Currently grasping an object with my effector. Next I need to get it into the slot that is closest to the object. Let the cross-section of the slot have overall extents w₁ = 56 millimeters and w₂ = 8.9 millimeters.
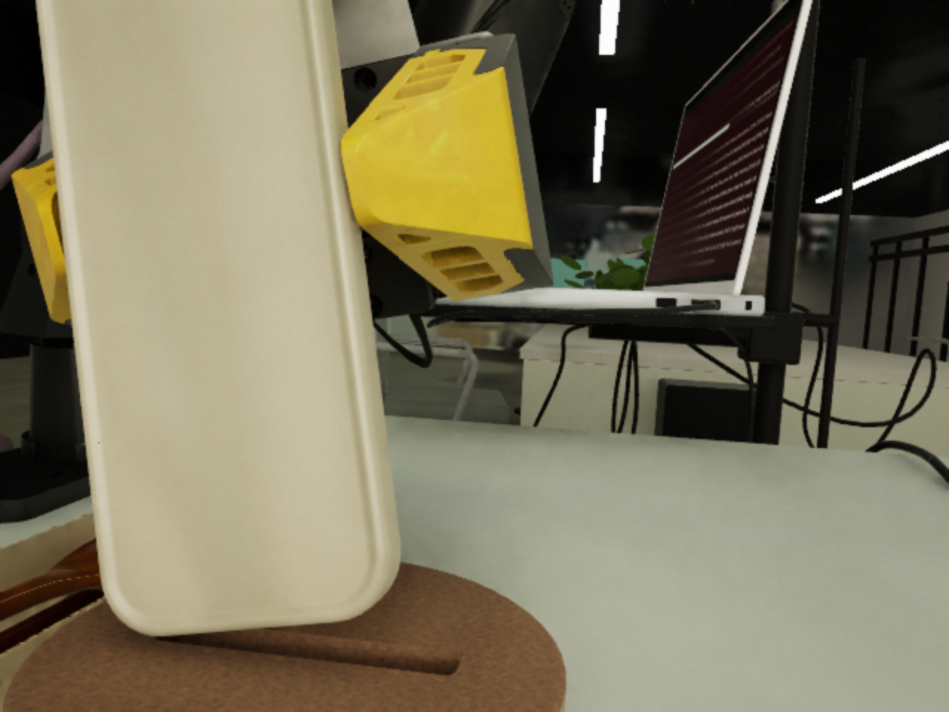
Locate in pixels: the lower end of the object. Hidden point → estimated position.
(254, 627)
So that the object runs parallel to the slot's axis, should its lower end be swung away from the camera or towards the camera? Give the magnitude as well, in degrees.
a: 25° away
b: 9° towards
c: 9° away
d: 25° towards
c
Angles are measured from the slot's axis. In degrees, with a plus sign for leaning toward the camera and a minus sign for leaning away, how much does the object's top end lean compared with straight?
-9°
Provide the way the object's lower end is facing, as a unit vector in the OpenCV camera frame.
[0.13, 0.99, -0.04]
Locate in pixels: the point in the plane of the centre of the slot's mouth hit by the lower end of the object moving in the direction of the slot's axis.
(253, 653)
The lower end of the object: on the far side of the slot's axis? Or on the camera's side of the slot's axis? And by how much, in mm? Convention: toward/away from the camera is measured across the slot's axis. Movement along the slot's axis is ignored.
camera's side, 2 mm
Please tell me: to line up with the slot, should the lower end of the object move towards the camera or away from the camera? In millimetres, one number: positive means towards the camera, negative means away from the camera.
-2
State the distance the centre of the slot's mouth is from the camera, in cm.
14.6 cm
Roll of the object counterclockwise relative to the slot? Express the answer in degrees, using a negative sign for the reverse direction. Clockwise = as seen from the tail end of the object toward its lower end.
-3
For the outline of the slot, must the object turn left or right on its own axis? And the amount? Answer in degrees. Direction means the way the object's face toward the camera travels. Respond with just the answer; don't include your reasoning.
right, 3°
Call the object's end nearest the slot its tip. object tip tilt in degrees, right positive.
9
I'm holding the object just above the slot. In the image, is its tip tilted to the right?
Yes
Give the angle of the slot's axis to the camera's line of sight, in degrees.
64°
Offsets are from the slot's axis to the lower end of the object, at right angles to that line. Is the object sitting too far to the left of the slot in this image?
Yes
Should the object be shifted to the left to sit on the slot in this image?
No
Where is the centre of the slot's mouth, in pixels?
(308, 645)
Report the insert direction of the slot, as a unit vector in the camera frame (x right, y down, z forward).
[-0.06, 1.00, 0.08]
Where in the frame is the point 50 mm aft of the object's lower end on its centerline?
(220, 346)
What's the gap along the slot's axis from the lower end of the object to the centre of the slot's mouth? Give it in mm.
5 mm
